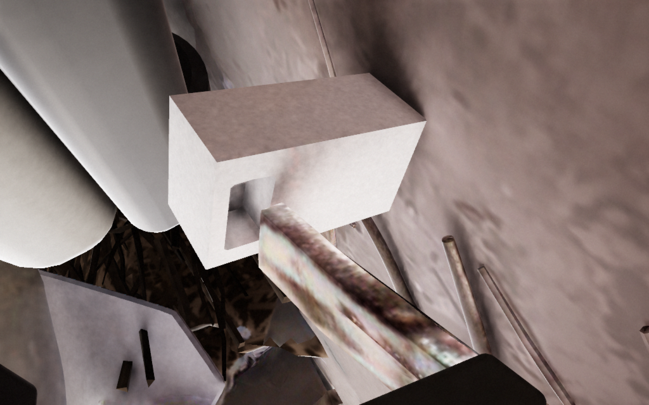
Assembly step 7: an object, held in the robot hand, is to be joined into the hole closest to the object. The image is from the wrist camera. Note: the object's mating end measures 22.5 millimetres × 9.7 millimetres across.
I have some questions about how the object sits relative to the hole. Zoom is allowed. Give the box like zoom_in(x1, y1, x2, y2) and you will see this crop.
zoom_in(130, 5, 530, 405)
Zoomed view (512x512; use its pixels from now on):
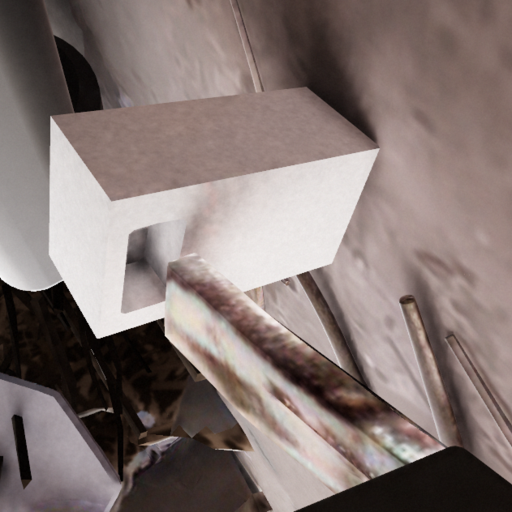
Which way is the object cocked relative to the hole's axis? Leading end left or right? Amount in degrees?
Left, 11°
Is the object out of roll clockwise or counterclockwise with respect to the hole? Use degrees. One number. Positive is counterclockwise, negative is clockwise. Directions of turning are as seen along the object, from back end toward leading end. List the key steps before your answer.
Across its leading end, its midline runs from [161, 297] to [191, 285]
Matched to the hole, that would run from [161, 298] to [191, 284]
So it's rolled about 1° clockwise
Final answer: -1
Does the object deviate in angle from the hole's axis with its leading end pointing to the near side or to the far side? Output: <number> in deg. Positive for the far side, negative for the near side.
2
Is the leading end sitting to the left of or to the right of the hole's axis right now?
Right
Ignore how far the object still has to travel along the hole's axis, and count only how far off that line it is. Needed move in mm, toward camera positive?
9.4 mm
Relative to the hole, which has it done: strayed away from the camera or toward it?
away
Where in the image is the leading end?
[177, 291]
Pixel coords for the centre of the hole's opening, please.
[152, 267]
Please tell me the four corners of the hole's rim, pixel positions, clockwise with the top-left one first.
[129, 229], [187, 216], [171, 299], [119, 315]
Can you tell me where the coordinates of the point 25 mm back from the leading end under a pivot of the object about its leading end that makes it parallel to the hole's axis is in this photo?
[231, 367]
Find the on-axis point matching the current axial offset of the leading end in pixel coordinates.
[158, 276]
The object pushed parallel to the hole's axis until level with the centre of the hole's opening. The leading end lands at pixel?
[171, 283]
